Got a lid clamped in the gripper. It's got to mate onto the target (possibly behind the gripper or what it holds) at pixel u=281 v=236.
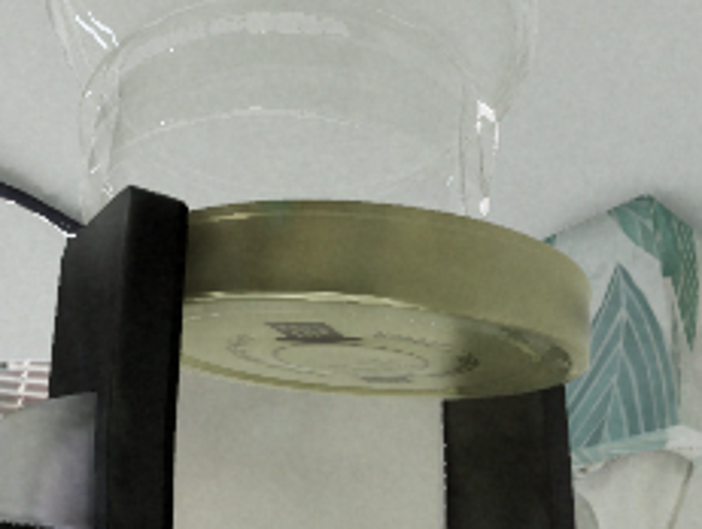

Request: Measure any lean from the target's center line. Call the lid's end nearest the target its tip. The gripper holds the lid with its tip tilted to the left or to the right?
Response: The tip is tilted to the right.
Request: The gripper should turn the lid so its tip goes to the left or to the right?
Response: So the tip goes to the left.
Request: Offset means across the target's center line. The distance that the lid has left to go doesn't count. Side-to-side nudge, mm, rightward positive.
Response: -10 mm
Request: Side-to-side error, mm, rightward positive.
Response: 10 mm
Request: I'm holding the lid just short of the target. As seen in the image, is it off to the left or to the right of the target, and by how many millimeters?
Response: To the right, 10 mm
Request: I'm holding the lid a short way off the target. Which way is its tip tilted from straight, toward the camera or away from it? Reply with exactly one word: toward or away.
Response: toward
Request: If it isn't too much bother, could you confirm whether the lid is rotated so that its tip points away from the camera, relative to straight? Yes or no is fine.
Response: No
